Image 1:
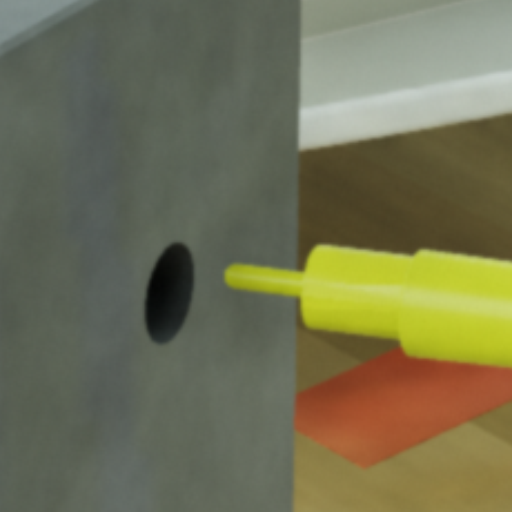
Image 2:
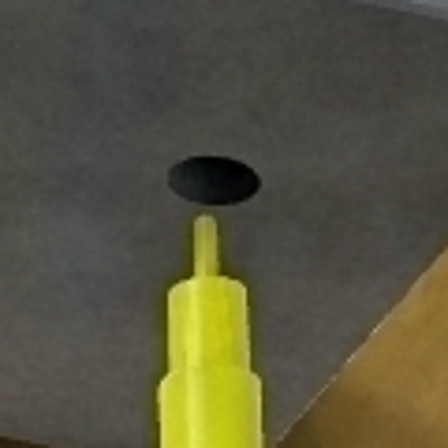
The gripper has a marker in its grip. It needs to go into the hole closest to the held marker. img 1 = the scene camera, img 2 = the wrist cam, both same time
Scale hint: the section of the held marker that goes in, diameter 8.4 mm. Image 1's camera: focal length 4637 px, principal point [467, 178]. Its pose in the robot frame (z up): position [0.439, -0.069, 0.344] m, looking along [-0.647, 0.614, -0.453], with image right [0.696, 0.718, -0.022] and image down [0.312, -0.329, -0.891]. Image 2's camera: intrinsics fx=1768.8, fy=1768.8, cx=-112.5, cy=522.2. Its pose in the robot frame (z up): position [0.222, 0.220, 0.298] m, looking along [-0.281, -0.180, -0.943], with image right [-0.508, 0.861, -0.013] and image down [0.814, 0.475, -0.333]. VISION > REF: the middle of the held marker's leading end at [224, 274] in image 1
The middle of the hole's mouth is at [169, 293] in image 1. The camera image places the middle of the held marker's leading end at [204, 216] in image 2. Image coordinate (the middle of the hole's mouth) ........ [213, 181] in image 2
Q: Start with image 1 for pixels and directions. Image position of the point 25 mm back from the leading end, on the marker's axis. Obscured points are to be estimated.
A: [460, 304]

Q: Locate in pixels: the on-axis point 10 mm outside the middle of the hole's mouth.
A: [256, 311]

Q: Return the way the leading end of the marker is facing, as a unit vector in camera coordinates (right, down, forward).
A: [-0.96, -0.11, 0.27]

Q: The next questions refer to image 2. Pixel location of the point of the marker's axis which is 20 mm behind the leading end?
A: [210, 381]

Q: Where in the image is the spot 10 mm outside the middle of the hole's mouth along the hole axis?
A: [204, 258]

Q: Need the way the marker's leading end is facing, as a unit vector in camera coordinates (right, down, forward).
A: [0.03, -0.94, 0.34]

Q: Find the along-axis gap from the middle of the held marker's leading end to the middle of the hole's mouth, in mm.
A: 7.0 mm

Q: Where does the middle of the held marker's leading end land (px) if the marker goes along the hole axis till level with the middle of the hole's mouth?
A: [211, 161]

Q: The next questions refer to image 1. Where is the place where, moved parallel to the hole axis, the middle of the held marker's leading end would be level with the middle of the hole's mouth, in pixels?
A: [163, 262]

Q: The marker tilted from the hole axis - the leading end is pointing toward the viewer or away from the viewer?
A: toward

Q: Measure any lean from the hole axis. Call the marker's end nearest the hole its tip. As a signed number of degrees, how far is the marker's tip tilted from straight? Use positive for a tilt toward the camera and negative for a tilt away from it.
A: +6°

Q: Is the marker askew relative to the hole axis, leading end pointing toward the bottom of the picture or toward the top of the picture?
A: down

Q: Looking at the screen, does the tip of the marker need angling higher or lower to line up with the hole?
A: Higher

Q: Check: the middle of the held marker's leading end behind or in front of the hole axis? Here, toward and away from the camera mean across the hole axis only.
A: in front
